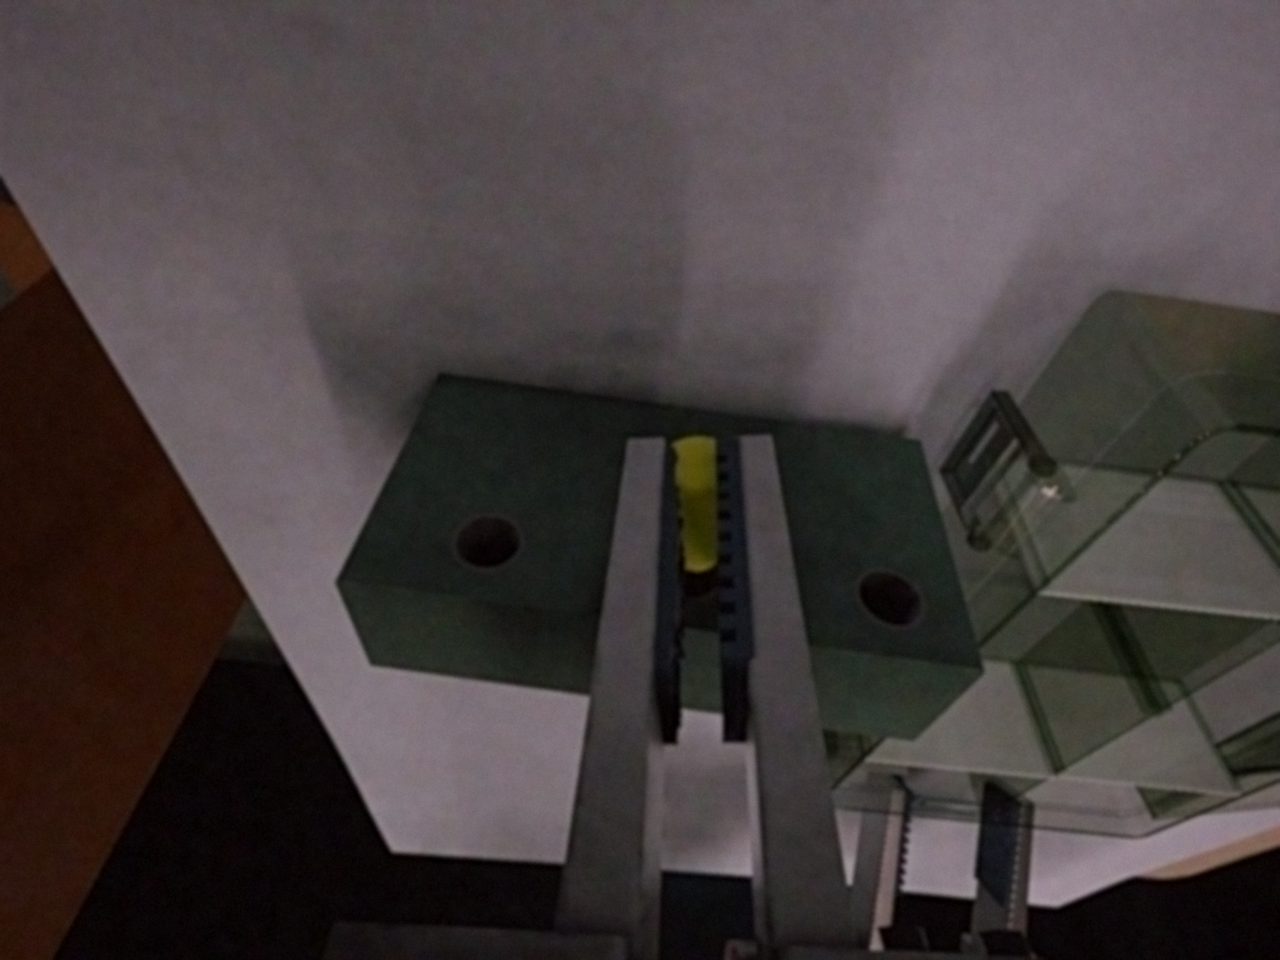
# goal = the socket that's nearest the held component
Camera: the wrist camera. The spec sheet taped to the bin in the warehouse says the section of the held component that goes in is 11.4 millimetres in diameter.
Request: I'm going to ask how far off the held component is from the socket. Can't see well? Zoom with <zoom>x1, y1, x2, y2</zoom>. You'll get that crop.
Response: <zoom>580, 430, 810, 660</zoom>
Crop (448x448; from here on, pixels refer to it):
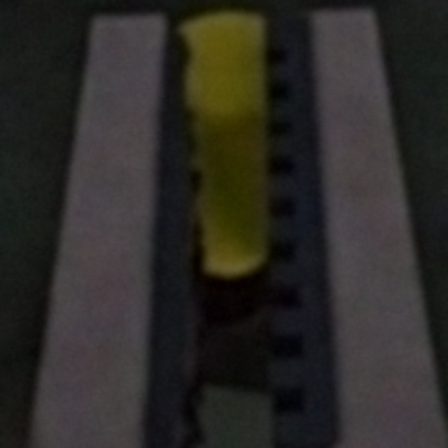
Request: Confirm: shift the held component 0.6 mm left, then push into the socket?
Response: Not yet. Tilt the held component's rear end 8° right and 2° to the near side, pivoting on its leading end. Then make that move, and slide it straight in.
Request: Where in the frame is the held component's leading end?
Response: (226, 249)
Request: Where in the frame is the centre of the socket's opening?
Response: (213, 272)
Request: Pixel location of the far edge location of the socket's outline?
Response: (226, 225)
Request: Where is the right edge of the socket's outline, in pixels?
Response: (273, 289)
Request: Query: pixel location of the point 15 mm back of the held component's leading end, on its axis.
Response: (230, 138)
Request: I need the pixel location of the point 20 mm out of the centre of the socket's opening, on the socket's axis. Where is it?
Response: (248, 140)
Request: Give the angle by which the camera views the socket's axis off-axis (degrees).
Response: 36°
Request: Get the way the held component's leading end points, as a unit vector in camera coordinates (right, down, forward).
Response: [0.03, 0.73, 0.68]
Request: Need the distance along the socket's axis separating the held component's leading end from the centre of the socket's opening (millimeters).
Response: 3.8 mm
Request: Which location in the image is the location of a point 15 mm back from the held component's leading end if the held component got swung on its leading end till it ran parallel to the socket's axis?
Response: (253, 149)
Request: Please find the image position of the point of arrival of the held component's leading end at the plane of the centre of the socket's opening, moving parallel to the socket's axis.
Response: (219, 272)
